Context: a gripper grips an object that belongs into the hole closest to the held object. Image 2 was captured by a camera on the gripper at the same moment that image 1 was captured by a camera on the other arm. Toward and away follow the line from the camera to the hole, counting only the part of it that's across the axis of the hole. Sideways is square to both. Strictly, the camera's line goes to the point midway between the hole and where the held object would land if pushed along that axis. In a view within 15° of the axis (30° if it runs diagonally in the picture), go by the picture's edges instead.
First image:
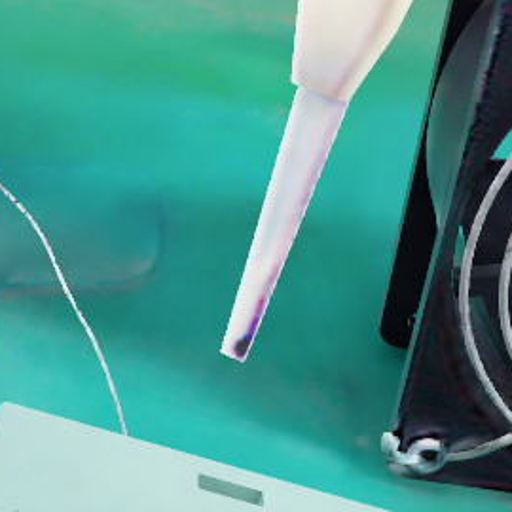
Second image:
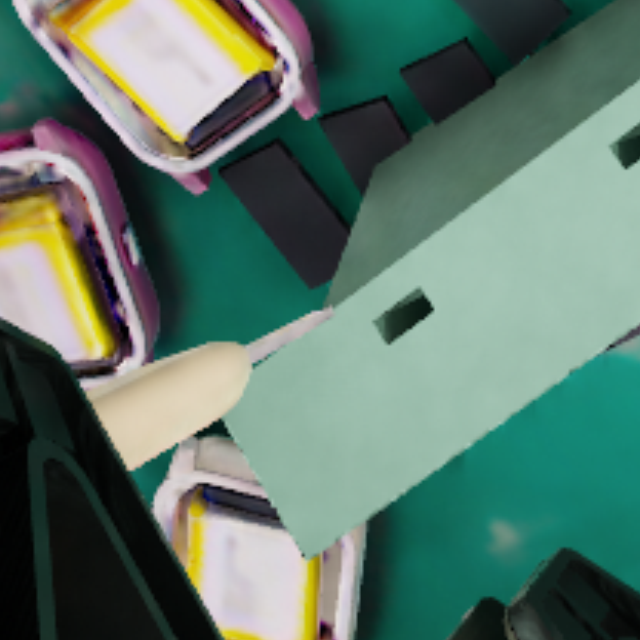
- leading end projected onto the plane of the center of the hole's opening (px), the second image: x=359, y=298
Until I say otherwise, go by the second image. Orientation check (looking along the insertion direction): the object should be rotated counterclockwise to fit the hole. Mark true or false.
True
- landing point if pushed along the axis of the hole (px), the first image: x=199, y=460
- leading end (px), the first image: x=232, y=356
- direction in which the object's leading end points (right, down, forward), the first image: [-0.27, 0.93, 0.26]
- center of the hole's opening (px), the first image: x=230, y=490
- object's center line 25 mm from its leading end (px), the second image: x=245, y=356
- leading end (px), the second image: x=322, y=314
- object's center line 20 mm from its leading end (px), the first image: x=290, y=187
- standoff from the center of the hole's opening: 13 mm
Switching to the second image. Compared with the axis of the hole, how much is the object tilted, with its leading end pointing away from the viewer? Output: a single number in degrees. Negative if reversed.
1
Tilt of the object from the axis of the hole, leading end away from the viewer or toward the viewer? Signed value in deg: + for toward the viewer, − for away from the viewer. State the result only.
-1
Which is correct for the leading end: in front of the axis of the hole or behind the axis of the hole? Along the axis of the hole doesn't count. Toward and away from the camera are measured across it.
behind
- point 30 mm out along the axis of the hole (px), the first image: x=315, y=232
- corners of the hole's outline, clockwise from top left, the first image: x=197, y=472, x=262, y=491, x=264, y=507, x=197, y=488
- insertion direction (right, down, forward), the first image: [-0.26, 0.94, 0.24]
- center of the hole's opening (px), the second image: x=403, y=316
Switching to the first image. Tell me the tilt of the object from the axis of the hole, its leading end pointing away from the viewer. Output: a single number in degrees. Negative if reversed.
1
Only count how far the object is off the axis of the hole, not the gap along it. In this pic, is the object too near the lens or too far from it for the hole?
Too far
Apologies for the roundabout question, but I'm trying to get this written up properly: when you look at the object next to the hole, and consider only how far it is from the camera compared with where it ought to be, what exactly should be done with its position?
Move it closer to the camera
